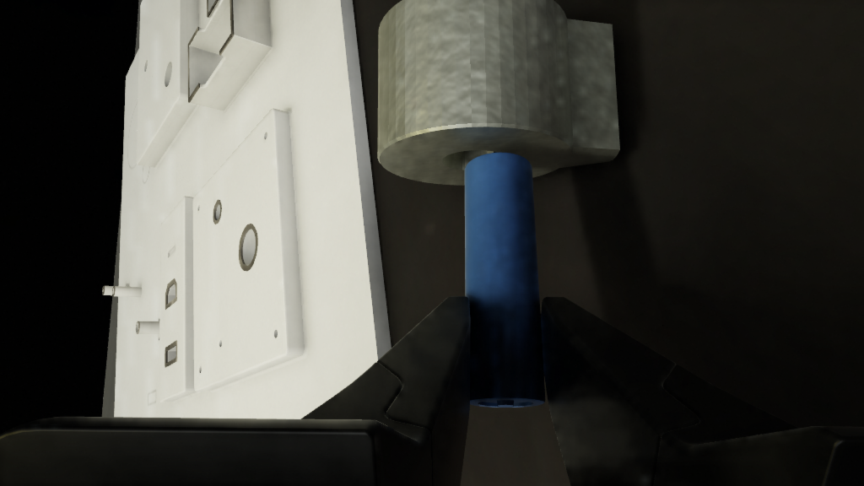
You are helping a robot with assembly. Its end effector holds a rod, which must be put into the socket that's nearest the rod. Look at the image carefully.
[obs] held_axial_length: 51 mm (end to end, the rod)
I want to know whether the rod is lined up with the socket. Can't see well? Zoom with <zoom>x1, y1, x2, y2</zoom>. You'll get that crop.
<zoom>310, 100, 630, 420</zoom>
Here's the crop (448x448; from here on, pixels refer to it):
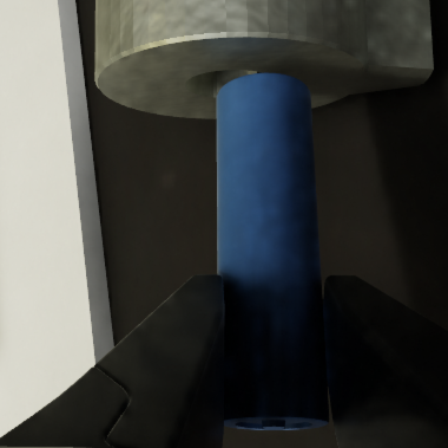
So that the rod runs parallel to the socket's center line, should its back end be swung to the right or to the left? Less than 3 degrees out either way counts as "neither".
neither
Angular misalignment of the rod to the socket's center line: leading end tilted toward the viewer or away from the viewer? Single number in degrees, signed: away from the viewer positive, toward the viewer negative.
13
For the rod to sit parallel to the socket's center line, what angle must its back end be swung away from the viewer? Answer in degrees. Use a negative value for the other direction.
13
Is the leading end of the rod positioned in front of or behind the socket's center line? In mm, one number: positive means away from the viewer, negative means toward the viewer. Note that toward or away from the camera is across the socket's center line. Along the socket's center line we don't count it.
-7.4
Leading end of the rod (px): (263, 91)
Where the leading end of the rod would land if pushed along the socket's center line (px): (262, 69)
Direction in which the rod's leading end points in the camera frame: [0.01, -0.93, 0.37]
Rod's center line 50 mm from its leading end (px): (274, 424)
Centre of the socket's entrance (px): (230, 84)
